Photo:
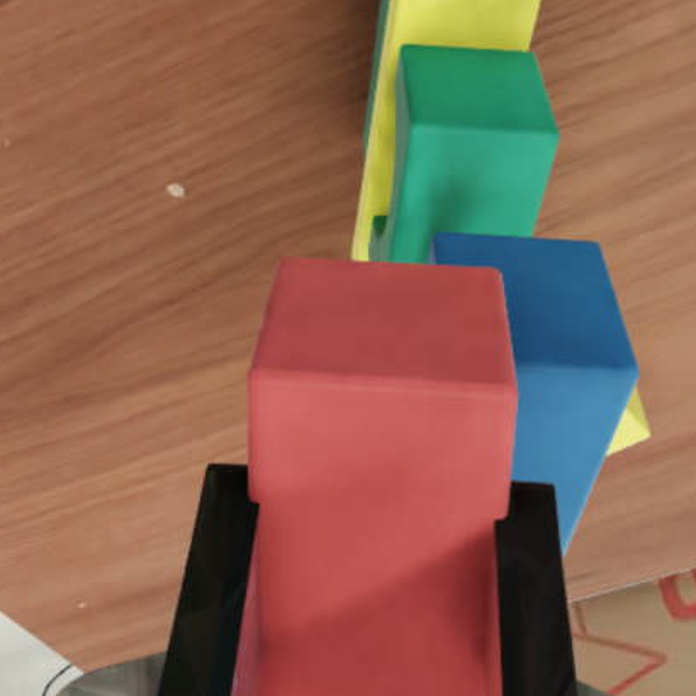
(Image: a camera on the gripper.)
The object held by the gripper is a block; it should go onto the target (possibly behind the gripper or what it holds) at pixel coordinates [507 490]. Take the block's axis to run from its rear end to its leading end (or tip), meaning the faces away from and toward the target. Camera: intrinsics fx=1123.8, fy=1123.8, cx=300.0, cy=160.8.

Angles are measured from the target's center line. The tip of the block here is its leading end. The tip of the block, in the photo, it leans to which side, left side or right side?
right
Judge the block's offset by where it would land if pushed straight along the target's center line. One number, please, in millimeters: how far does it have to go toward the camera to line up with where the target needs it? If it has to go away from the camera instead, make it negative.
-29.7 mm
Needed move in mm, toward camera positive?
-29.7 mm
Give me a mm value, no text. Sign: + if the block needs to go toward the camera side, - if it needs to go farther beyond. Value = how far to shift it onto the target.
-29.7
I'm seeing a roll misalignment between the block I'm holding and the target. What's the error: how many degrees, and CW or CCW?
6° CCW
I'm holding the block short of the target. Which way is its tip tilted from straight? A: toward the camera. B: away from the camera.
B
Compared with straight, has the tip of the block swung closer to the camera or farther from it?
farther
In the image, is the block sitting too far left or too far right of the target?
Left
